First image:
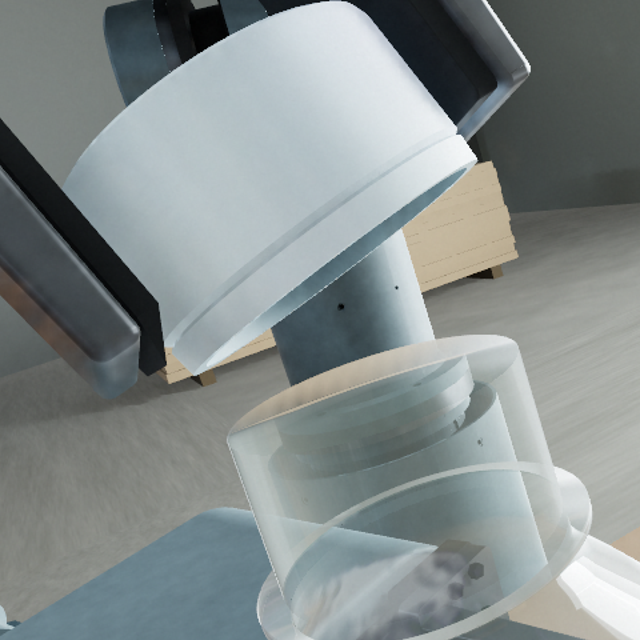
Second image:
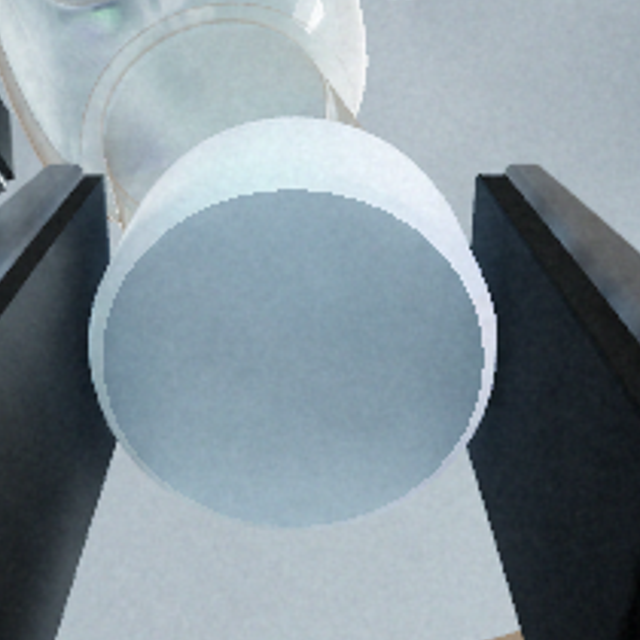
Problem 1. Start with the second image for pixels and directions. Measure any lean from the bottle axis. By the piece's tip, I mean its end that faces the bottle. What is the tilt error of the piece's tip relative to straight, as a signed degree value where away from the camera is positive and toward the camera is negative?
+21°

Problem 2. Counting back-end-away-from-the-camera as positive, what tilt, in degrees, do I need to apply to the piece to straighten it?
21 degrees

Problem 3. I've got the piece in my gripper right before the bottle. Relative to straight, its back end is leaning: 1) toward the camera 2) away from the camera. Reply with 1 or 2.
1

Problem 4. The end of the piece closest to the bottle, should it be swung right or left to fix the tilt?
It should be swung left.
